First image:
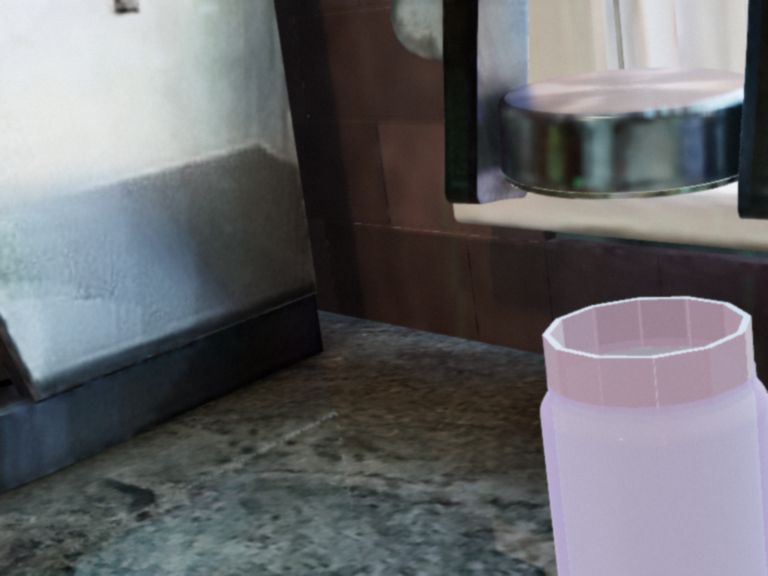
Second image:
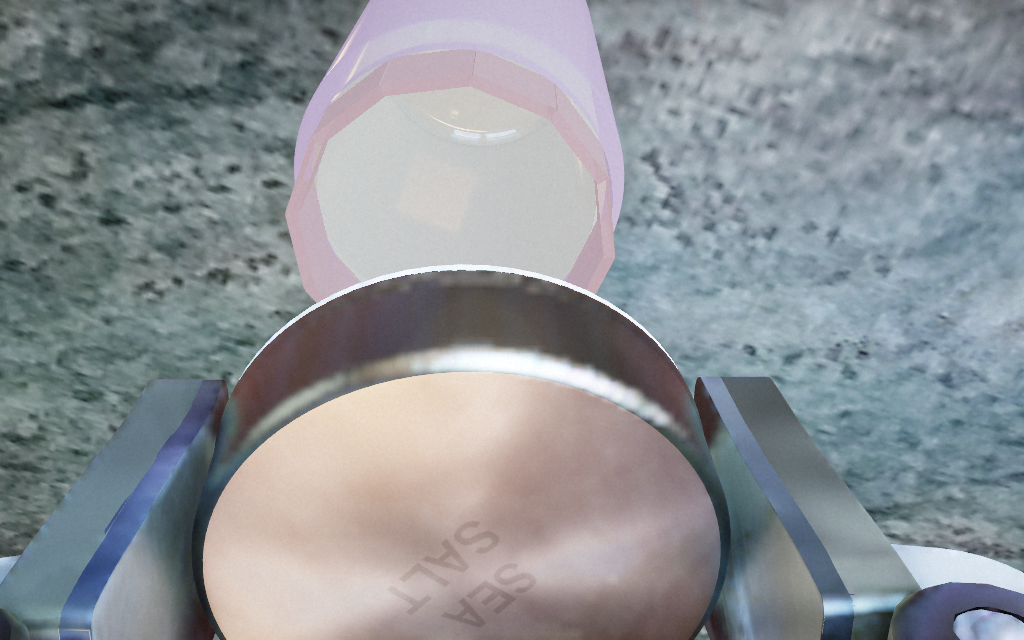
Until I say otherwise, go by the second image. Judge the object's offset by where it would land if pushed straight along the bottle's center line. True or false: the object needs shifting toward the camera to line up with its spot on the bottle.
True
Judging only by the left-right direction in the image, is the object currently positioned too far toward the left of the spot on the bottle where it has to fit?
No
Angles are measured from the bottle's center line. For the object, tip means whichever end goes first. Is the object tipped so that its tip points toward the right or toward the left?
Its tip points toward the left.
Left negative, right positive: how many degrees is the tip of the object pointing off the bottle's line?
-4.3°
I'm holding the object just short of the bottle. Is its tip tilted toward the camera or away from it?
Toward the camera.
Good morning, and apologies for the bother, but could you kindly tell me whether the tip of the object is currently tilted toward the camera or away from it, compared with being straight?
Toward
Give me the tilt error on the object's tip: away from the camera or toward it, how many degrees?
Toward the camera, 1.9°
